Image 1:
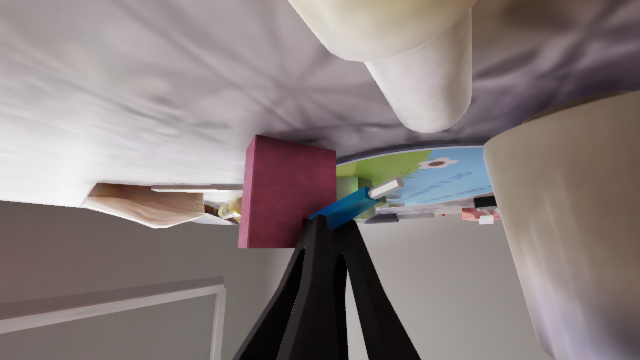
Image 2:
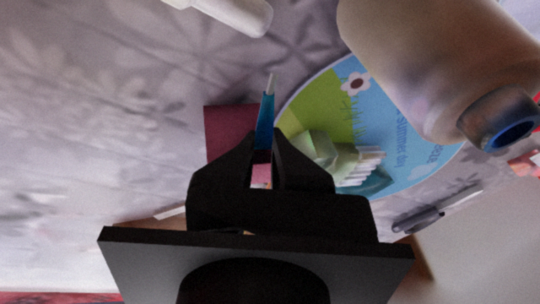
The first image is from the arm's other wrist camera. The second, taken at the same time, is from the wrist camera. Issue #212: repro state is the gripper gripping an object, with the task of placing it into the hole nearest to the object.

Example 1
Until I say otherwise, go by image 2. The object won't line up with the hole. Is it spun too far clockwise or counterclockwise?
It's spun 12° too far clockwise.

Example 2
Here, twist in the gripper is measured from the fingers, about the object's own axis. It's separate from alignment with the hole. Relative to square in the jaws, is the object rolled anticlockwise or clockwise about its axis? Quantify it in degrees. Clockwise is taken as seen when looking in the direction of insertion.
Anticlockwise, 1°

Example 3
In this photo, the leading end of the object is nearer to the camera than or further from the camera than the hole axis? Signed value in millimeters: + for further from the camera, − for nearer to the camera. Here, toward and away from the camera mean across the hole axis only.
-0.2

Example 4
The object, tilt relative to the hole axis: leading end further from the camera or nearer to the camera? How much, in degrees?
Nearer, 13°

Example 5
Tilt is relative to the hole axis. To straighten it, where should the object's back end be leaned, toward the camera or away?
It should be leaned toward the camera.

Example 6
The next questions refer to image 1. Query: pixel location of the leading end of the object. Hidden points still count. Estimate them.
[320, 223]

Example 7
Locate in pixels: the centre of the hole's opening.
[315, 221]

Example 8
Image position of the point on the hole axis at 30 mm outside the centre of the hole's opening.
[349, 216]

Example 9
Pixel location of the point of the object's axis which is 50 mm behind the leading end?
[392, 183]

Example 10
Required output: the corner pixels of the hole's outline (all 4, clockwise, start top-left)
[302, 215], [327, 216], [327, 228], [302, 227]

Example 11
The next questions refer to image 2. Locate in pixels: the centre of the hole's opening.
[258, 148]

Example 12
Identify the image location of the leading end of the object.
[262, 148]

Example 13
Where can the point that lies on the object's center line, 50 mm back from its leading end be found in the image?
[271, 76]

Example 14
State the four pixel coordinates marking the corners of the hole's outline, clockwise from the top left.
[246, 145], [268, 143], [269, 150], [247, 152]

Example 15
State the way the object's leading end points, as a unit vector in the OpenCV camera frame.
[-0.12, 0.77, 0.63]

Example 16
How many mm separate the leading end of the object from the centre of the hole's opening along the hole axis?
0.8 mm

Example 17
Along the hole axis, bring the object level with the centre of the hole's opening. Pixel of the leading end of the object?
[262, 148]

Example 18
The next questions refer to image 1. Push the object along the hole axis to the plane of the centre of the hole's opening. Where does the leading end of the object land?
[319, 223]

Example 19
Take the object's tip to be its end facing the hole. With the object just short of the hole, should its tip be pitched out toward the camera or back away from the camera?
Back away from the camera

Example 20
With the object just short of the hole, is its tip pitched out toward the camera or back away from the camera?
Out toward the camera
